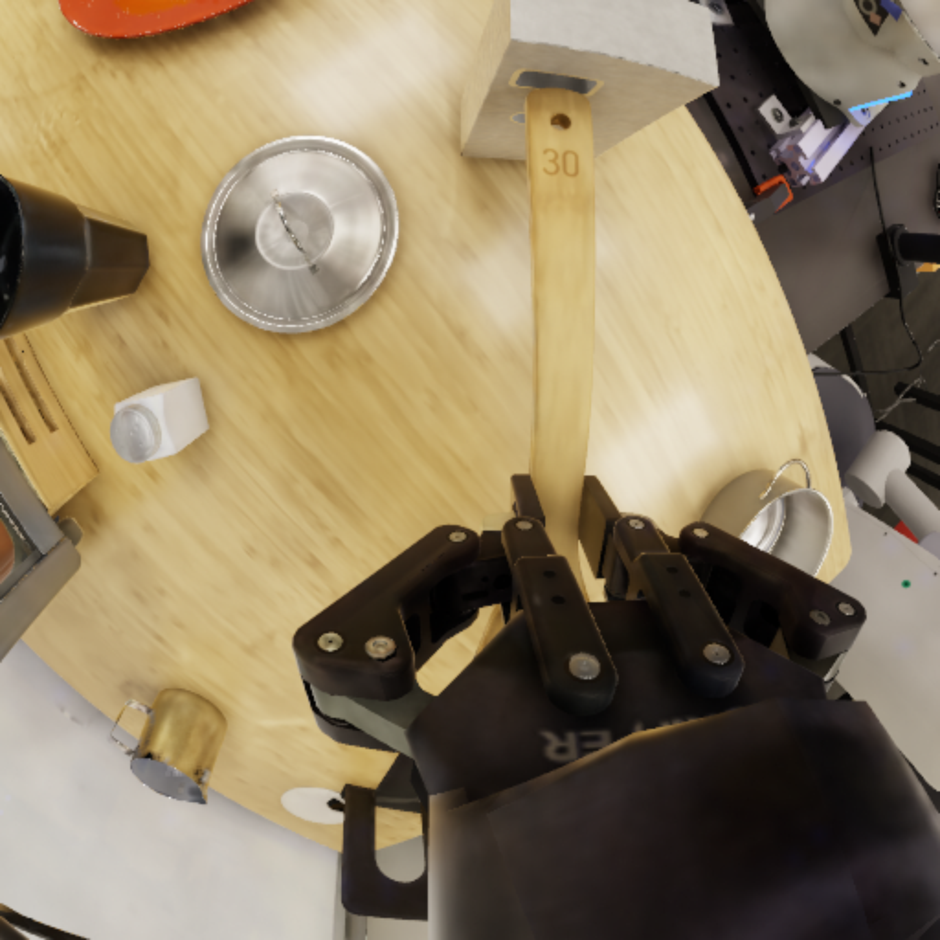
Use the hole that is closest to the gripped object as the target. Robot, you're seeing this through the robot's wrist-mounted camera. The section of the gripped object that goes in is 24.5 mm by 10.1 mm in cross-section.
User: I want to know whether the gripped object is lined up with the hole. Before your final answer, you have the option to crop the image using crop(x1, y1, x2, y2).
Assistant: crop(400, 10, 710, 320)
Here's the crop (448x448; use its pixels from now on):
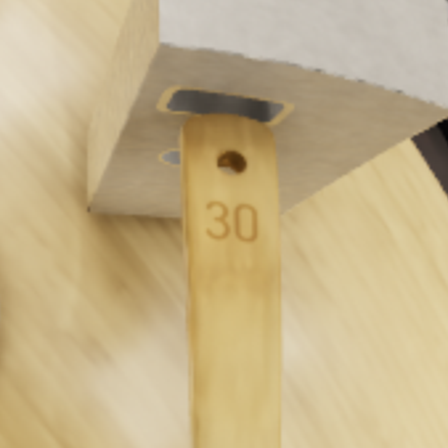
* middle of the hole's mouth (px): (225, 106)
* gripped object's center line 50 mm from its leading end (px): (231, 282)
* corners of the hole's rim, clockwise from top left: (176, 87), (287, 104), (268, 124), (163, 110)
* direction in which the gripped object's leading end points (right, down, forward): [0.01, -0.98, -0.22]
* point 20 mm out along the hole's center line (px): (226, 171)
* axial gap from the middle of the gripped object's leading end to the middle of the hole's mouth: 2.5 mm
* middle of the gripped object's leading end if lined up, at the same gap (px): (225, 114)
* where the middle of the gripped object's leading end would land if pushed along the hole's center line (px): (225, 111)
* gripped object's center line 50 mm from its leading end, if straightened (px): (227, 289)

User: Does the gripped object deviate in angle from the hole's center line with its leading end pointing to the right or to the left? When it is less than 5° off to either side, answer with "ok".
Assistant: ok

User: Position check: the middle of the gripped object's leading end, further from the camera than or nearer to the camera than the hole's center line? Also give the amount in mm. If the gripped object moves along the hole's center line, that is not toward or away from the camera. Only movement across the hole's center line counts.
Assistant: further, 3.8 mm

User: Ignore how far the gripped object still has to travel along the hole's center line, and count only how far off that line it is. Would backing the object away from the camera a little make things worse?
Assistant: Yes

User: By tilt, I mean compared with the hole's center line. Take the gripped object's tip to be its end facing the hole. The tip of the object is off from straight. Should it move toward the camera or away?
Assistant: toward

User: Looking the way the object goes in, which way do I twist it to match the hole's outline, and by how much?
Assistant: Clockwise, 7°
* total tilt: 8°
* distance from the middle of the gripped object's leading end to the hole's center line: 3.8 mm
